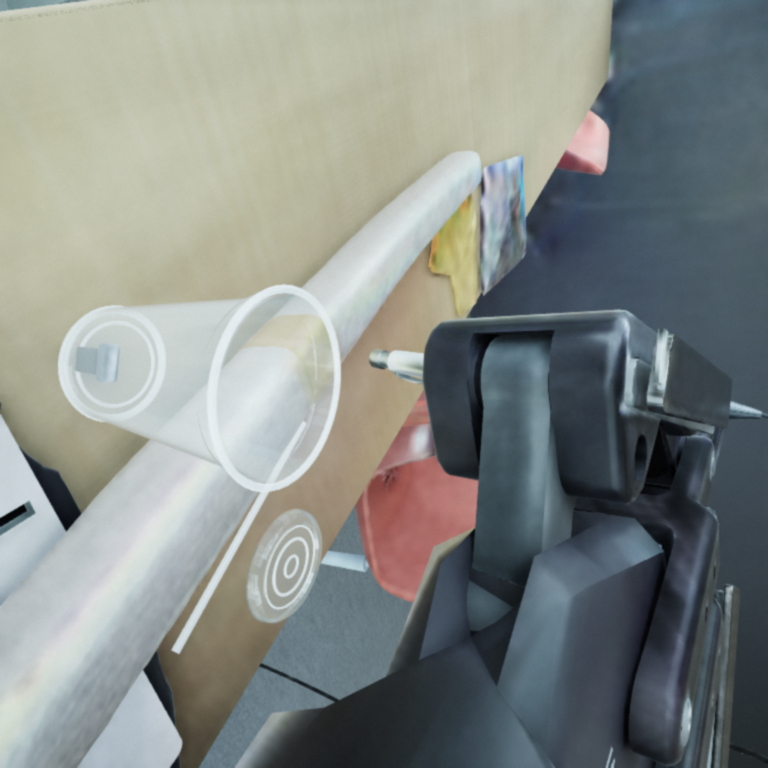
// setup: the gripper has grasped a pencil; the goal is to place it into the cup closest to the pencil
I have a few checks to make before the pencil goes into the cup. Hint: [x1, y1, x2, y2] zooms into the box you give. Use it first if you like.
[60, 180, 530, 650]
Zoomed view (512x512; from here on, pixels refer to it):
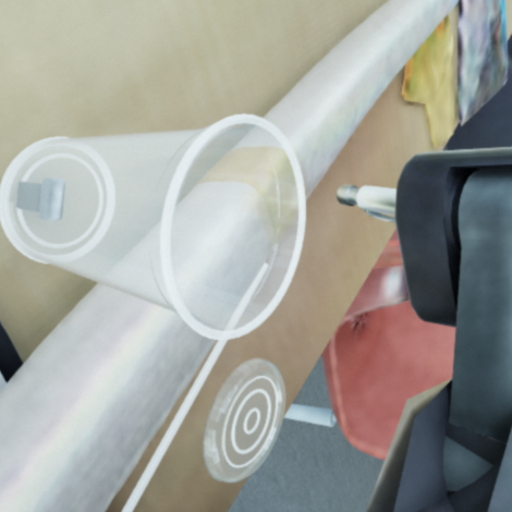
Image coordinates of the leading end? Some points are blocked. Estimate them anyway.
(342, 194)
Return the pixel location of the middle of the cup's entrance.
(248, 228)
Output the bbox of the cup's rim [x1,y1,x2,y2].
[173, 124, 303, 330]
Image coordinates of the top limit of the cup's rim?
(261, 125)
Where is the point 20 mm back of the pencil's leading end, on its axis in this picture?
(380, 199)
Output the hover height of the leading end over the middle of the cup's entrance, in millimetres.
37 mm
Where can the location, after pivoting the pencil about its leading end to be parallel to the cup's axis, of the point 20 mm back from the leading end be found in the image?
(388, 199)
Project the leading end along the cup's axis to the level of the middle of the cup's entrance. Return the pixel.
(266, 186)
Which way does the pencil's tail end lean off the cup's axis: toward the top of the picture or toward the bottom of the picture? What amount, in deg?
down, 2°
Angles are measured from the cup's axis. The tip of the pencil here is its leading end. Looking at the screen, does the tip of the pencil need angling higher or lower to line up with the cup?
Lower
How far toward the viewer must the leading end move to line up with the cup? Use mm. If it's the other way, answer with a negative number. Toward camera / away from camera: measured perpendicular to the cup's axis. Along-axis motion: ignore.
9
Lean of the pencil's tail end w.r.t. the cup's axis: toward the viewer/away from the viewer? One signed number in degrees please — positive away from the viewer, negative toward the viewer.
-16
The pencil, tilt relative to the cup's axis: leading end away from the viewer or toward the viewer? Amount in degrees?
away, 16°
